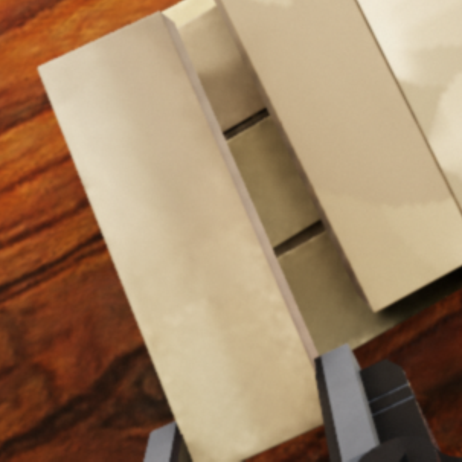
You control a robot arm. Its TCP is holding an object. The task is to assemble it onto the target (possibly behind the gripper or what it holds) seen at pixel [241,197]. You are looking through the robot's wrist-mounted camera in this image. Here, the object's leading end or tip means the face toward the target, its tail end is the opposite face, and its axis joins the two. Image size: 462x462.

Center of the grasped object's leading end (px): x=191, y=226
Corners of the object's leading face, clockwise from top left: x=60, y=72, x=174, y=20, x=335, y=394, x=211, y=450
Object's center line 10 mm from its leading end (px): x=182, y=231
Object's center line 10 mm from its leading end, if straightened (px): x=193, y=236
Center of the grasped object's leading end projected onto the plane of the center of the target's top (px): x=188, y=208

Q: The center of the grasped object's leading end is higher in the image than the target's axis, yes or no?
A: No

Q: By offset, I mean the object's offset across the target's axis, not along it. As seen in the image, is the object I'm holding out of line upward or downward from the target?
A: downward

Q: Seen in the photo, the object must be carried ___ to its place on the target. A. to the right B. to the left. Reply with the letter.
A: A

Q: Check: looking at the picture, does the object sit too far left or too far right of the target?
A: Too far left

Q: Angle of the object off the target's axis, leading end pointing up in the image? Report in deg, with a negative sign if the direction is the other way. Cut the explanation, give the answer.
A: -4.5

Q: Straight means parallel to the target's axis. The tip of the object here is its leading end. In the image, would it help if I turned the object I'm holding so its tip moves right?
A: No

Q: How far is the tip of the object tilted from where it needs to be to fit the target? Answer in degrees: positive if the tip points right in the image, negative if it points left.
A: +10.9°
